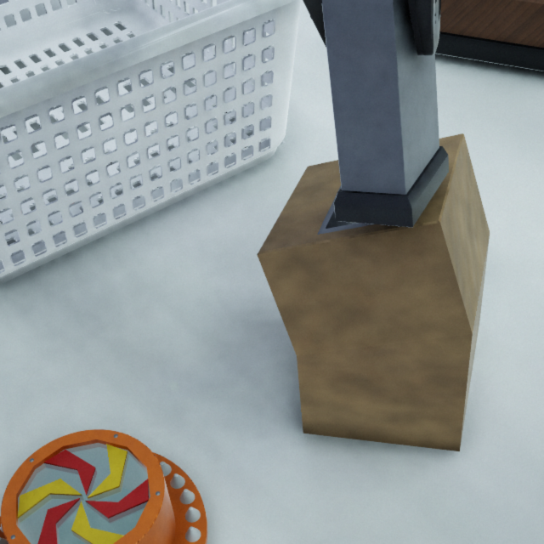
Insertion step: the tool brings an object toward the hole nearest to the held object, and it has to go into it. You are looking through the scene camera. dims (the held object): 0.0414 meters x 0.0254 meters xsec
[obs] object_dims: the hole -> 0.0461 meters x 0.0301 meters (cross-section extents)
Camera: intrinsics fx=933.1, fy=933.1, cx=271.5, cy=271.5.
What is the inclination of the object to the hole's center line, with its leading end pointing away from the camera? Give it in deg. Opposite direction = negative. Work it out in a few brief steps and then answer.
If it were straight, the object would be seen about 67° from end-on
It's seen about 65° from end-on
Its back end leans 67 - 65 = 2° closer to the camera, so its leading end points farther from the camera
Final answer: 2
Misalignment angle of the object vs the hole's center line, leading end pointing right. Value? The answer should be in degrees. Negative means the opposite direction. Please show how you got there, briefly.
Leading end at (394, 195)
50 mm back along its center line: (382, 45)
If it were straight, that would be at (349, 51)
The difference has a component of 33.0 px right
At about 3.35 px/mm, that's 33.0 / 3.35 = 9.9 mm
Its back end leans asin(9.9 / 50) = 11° that way, so its leading end points left
Final answer: -11
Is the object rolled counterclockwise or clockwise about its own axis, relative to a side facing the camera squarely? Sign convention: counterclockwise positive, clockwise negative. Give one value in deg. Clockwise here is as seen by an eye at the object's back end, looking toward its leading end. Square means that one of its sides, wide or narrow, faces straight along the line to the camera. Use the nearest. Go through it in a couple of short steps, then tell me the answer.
Across its leading end, its midline runs from (357, 193) to (432, 198)
Square to the camera, that would run from (355, 199) to (433, 192)
So it's rolled about 20° clockwise
Final answer: -20
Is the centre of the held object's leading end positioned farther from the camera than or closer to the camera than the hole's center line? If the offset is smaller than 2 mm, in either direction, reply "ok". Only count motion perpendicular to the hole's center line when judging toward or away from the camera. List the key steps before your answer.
Leading end at (394, 195), hole at (378, 191)
Gap along the axis ≈ 7.9 mm
Pushed straight in, it lands at (400, 216)
Its miss has a component of 31.1 px closer to the camera
Scale that way ≈ 1.16 px/mm
Offset = 31.1 / 1.16 = 26.8 mm
Final answer: Closer
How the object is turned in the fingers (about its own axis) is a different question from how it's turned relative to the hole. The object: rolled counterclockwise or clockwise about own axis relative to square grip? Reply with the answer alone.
Clockwise
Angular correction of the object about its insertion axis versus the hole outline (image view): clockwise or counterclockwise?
counterclockwise
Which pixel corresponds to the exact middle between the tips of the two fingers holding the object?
(389, 21)
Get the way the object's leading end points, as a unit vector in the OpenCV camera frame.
[0.13, 0.86, 0.49]
